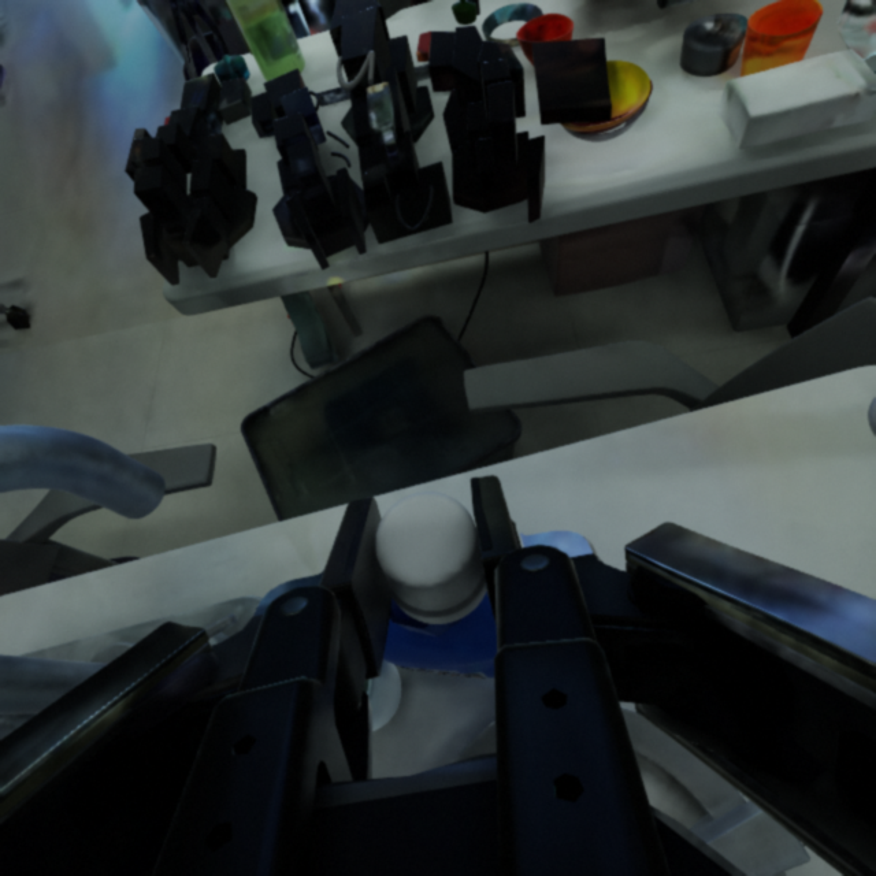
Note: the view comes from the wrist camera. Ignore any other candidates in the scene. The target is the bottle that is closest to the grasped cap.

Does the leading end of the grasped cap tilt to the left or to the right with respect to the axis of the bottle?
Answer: Left
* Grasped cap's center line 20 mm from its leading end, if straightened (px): (420, 550)
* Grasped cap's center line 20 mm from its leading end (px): (426, 541)
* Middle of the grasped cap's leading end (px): (439, 570)
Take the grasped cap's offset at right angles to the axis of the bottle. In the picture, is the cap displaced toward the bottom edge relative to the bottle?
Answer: No
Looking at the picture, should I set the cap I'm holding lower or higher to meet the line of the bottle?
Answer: lower
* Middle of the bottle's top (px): (416, 587)
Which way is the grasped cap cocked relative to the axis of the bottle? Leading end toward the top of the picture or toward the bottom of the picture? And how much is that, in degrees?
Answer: Down, 6°
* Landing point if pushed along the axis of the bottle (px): (441, 573)
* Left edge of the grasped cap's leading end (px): (388, 571)
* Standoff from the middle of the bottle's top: 3.3 mm
